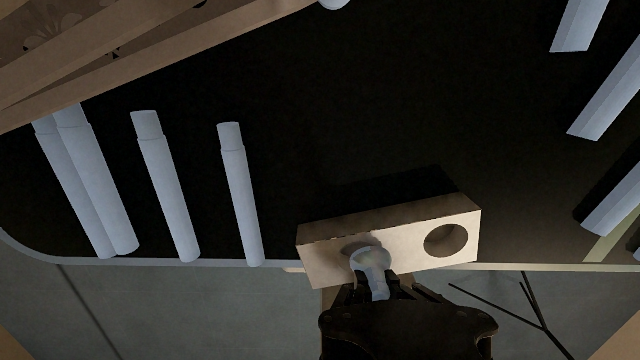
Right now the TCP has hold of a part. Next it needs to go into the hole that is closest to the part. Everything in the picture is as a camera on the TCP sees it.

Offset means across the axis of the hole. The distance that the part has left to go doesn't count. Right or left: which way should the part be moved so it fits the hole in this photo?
left

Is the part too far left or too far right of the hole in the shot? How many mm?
Right, 9.9 mm

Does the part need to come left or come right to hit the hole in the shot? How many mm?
Left, 9.9 mm

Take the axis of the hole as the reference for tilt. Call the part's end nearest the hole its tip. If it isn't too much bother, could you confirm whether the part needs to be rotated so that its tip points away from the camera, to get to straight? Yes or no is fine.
Yes
